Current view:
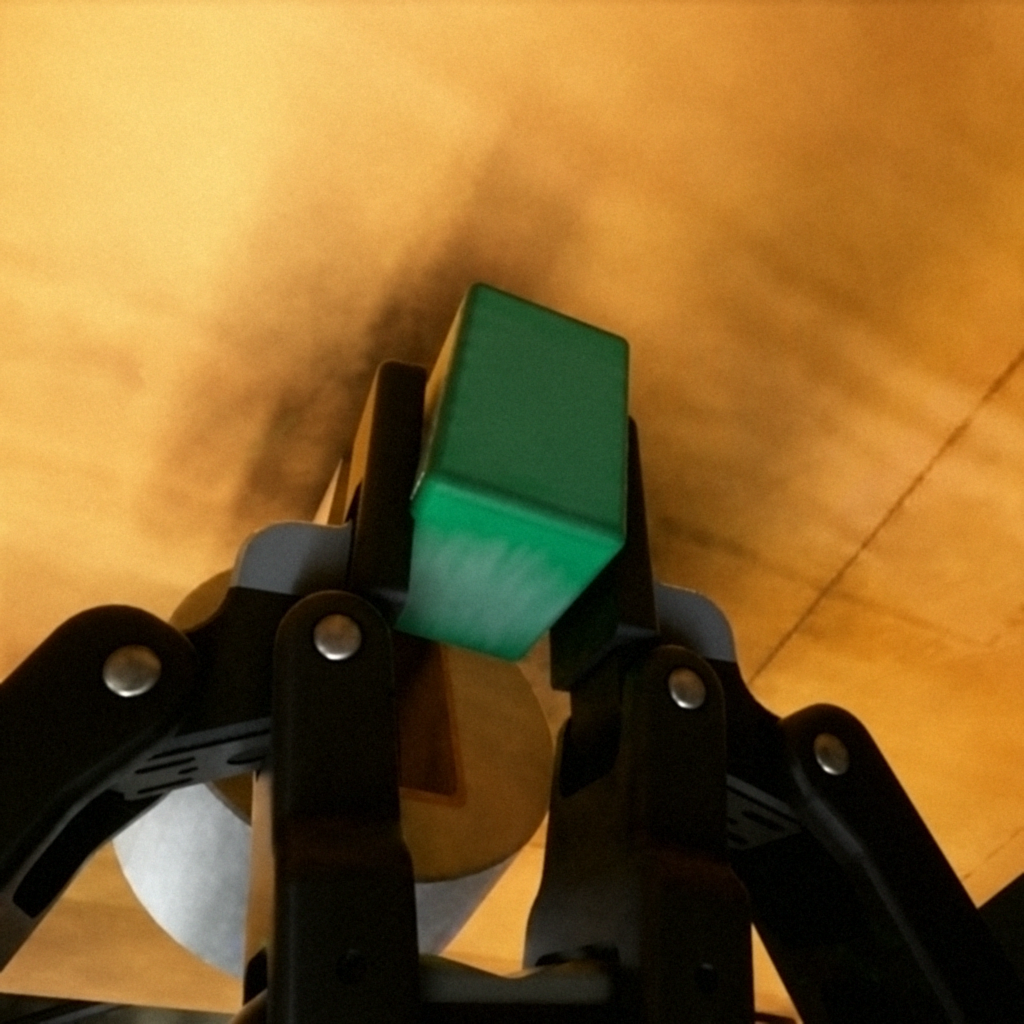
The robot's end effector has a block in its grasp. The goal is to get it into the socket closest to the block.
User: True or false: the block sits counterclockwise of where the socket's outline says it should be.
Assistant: False.
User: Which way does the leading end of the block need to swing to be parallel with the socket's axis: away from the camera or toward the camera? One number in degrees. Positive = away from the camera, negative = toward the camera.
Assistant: -24
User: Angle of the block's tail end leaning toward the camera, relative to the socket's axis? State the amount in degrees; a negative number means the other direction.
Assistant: 24
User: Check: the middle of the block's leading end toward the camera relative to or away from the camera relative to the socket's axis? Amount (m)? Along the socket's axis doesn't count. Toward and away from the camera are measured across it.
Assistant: Away, 0.0003 m
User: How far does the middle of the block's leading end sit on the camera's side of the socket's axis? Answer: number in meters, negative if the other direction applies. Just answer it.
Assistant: -0.0003
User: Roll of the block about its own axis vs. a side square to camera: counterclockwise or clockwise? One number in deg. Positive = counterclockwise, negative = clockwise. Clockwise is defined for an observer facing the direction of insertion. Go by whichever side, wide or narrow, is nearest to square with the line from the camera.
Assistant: 16
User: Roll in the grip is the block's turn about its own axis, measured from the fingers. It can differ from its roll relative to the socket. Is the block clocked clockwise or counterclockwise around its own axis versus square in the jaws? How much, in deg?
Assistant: Clockwise, 7°
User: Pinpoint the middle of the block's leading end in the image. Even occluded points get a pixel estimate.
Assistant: (459, 542)
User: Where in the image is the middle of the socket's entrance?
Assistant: (376, 688)
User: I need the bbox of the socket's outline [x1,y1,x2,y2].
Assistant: [291, 595, 459, 798]
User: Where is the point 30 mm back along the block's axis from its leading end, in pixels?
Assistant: (527, 426)
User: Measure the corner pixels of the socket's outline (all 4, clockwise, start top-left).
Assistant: (305, 595), (438, 632), (459, 798), (291, 765)
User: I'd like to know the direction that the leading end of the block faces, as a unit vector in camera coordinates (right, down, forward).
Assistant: [-0.36, 0.55, 0.75]
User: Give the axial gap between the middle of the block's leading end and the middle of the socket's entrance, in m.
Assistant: 0.0349 m
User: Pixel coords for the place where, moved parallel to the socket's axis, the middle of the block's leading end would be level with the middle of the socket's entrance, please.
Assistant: (377, 688)
